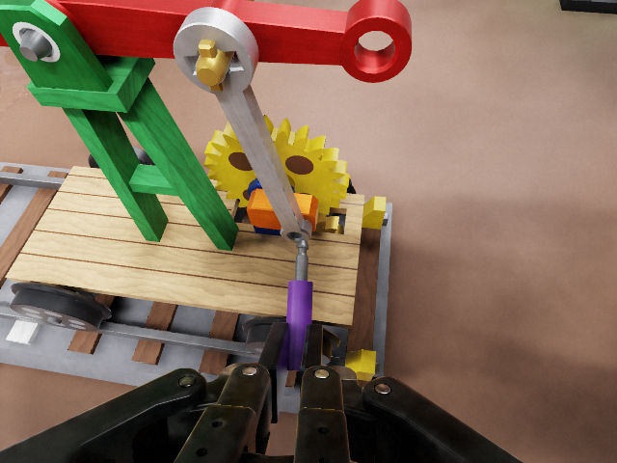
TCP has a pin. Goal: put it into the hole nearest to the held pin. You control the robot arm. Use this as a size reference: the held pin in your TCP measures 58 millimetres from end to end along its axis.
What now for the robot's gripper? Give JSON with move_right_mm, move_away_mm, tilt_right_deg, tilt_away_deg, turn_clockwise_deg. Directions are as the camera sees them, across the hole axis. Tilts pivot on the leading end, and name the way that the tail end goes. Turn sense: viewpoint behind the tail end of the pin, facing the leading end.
{"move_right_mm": -4.1, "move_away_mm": 0.5, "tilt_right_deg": -8, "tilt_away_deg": -11, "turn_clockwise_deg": 0}
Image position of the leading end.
(302, 241)
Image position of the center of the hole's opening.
(295, 236)
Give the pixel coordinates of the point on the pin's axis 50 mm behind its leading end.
(297, 351)
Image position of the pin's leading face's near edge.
(303, 239)
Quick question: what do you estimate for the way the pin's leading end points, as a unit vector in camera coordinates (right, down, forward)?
[0.04, -0.95, 0.31]
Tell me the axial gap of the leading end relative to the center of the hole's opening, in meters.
0.0021 m
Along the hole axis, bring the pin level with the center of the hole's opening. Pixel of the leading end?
(303, 237)
